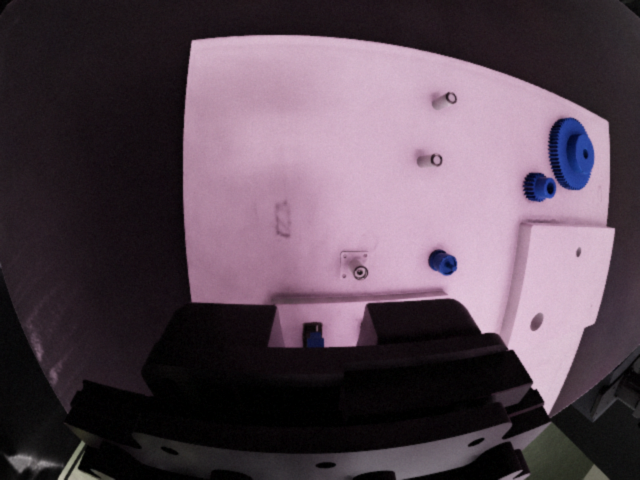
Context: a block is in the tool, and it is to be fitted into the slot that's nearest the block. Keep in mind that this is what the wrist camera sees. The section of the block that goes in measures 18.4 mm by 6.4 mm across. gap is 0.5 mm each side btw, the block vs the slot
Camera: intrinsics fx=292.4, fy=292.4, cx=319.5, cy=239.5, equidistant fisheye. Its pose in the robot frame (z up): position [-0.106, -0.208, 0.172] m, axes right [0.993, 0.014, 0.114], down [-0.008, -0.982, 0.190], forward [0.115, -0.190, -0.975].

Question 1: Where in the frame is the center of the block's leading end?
[315, 344]
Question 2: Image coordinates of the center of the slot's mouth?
[312, 339]
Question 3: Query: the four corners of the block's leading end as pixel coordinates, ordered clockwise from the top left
[309, 331], [320, 331], [321, 356], [311, 356]
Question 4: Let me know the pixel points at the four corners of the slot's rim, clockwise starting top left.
[306, 325], [318, 325], [318, 351], [306, 352]
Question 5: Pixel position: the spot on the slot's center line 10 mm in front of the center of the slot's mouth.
[313, 347]
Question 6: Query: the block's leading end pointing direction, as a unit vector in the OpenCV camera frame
[-0.03, -0.19, 0.98]
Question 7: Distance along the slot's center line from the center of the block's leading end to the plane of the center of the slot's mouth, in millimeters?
2 mm
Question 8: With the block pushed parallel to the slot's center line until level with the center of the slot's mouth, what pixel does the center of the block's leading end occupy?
[315, 342]
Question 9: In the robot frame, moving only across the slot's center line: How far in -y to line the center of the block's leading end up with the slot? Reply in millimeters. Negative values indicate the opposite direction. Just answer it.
-2
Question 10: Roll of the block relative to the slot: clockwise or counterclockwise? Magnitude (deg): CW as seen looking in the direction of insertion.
counterclockwise, 2.6°
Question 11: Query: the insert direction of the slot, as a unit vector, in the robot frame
[0.00, 0.00, -1.00]
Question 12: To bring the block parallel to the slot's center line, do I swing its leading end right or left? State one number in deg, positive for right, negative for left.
-4.9
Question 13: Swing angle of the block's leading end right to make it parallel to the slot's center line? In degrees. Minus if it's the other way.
-4.9
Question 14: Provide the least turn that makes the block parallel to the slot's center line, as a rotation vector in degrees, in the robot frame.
[0, 5, 0]
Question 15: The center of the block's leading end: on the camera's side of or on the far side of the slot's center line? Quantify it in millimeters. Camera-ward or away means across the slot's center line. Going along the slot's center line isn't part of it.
far side, 3 mm
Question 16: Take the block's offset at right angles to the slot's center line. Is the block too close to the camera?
No.
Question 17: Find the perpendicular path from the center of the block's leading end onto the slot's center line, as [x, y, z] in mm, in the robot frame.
[-2.0, 2.4, 0.0]
